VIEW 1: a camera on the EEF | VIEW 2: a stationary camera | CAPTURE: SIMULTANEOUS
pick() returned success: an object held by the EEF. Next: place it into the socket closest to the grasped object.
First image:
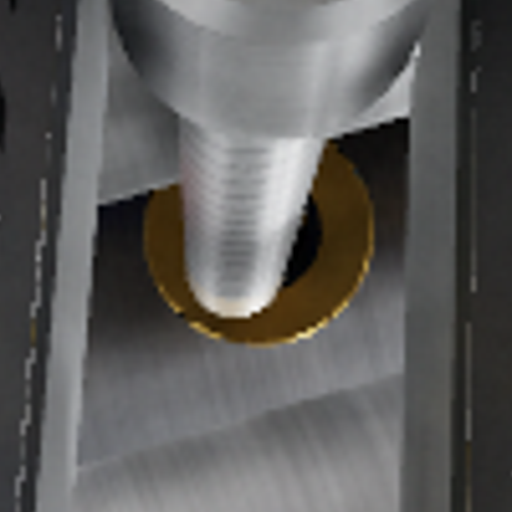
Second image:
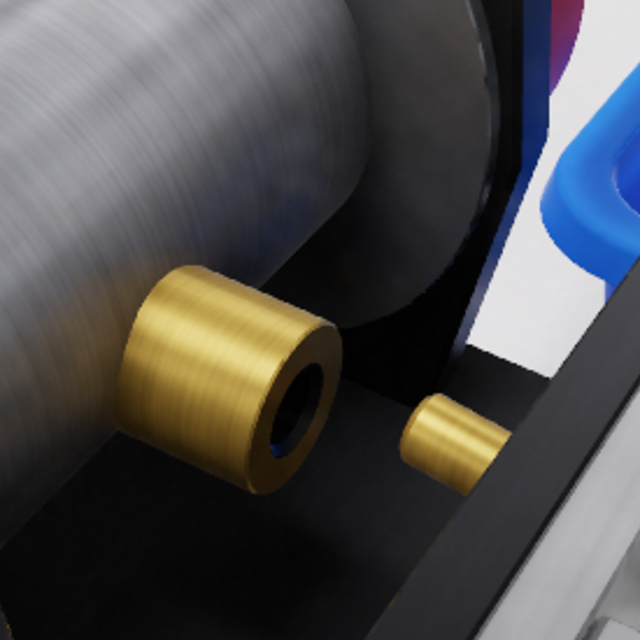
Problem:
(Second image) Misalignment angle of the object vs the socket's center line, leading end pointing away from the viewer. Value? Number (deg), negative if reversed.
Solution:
-2
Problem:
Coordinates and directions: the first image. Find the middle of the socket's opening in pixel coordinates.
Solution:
(258, 231)
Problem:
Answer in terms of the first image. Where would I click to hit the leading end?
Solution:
(234, 269)
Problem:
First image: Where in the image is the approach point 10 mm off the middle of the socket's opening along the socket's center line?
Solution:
(259, 229)
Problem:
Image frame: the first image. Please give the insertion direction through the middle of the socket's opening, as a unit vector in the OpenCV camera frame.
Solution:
[-0.03, 0.07, 1.00]
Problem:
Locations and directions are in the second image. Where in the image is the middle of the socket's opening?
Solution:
(296, 410)
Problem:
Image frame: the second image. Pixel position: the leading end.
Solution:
(415, 424)
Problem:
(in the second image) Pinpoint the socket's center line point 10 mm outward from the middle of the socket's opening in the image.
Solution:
(378, 448)
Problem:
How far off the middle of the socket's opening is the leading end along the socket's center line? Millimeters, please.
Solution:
12.6 mm
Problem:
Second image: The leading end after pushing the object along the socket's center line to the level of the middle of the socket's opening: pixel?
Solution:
(311, 376)
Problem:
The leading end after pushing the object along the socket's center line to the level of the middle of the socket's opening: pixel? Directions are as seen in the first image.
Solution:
(235, 269)
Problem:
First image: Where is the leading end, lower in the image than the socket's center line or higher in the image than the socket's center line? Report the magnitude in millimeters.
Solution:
lower, 3.3 mm
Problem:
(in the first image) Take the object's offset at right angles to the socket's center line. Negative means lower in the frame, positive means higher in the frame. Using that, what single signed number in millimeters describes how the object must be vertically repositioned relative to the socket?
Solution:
+3.3 mm
